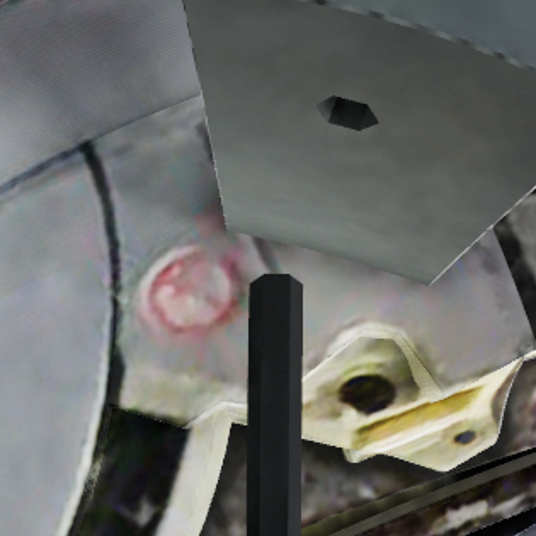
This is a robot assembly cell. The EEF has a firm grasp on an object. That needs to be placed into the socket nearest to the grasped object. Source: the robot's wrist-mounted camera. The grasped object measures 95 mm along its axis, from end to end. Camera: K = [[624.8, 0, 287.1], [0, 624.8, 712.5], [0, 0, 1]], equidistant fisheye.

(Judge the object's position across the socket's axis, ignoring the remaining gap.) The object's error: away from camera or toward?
Away from the camera.

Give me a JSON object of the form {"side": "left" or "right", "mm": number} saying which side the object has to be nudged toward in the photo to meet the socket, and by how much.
{"side": "right", "mm": 2.0}

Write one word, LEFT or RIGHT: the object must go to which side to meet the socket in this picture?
RIGHT

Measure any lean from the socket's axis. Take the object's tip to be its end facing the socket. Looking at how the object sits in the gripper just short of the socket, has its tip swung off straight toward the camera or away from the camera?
Its tip has swung 9° away from the camera.

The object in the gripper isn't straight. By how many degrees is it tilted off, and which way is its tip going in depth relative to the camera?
9°, tip away from the camera

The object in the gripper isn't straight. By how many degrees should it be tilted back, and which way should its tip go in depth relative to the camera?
9°, tip toward the camera

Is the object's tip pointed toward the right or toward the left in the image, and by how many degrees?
Toward the left, 14°
